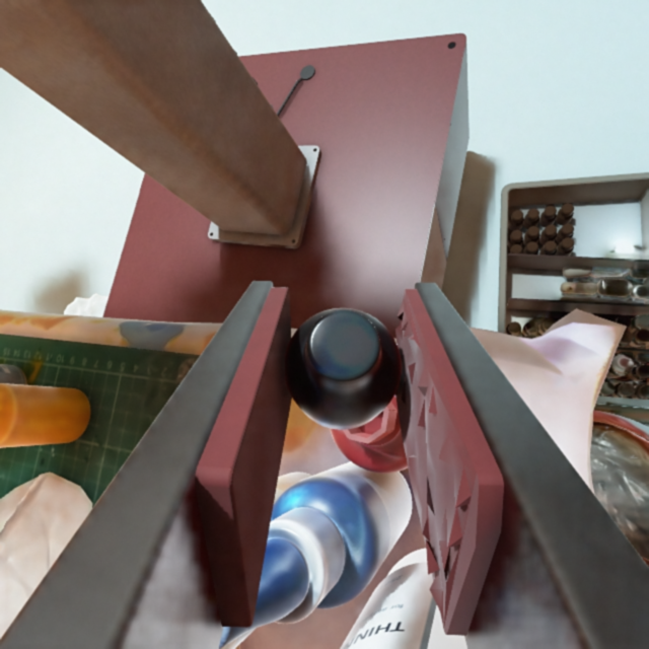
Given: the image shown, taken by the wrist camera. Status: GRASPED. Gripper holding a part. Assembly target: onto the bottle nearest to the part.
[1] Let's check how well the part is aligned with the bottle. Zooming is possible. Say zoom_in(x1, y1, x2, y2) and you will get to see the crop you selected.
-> zoom_in(160, 250, 460, 550)
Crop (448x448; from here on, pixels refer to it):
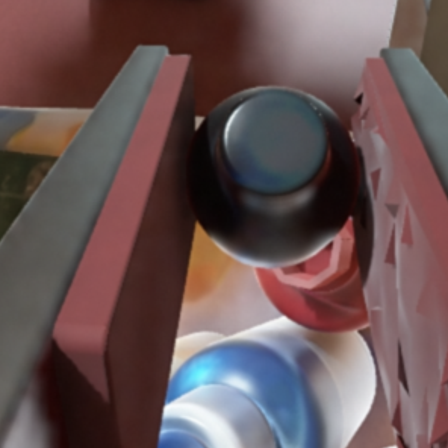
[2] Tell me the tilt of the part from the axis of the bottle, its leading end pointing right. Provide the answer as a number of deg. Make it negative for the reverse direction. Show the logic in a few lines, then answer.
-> Leading end at [270, 190]
20 mm back along its center line: [272, 159]
If it were straight, that would be at [209, 173]
The difference has a component of 59.6 px right
At about 9.68 px/mm, that's 59.6 / 9.68 = 6.2 mm
Its back end leans asin(6.2 / 20) = 18° that way, so its leading end points left
Final answer: -18
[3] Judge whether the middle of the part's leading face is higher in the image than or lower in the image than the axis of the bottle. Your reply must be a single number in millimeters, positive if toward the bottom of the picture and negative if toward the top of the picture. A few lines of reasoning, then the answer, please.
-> Leading end at [270, 190], bottle at [301, 247]
Gap along the axis ≈ 36.1 mm
Pushed straight on, it lands at [330, 207]
Its miss has a component of 39.0 px toward the top of the picture
Scale that way ≈ 5.63 px/mm
Offset = 39.0 / 5.63 = 6.9 mm
Final answer: -6.9
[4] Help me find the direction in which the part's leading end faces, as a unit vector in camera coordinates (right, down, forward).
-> [0.03, 0.27, 0.96]
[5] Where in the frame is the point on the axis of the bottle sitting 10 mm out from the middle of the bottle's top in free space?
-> [286, 247]
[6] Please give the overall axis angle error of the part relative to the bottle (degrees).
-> 18
